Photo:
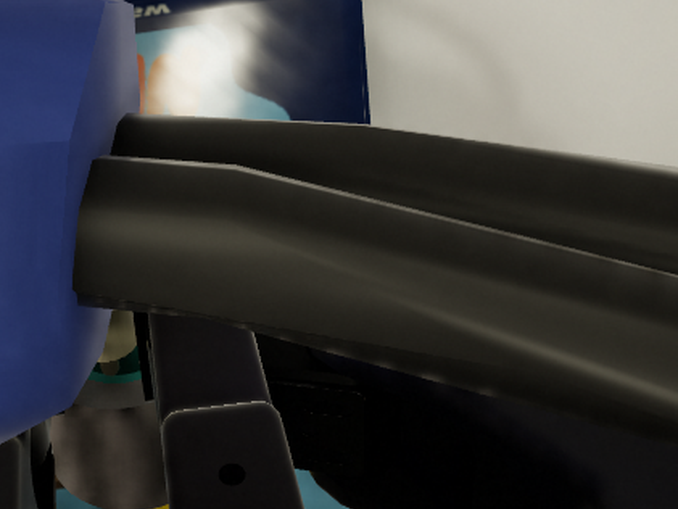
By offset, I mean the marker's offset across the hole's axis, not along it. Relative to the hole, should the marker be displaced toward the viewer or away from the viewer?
Away from the viewer

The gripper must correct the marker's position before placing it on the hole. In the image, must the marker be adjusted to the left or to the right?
To the right
